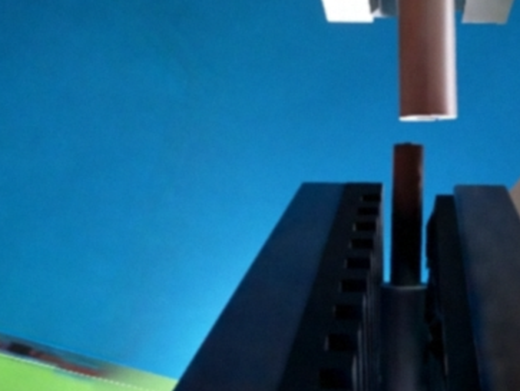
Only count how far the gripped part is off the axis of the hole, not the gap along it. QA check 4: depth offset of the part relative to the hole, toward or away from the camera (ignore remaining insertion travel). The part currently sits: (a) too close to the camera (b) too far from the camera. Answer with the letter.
a
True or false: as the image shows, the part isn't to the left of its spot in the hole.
False
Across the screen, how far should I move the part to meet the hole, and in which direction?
2 mm to the right
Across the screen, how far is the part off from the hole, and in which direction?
2 mm to the left
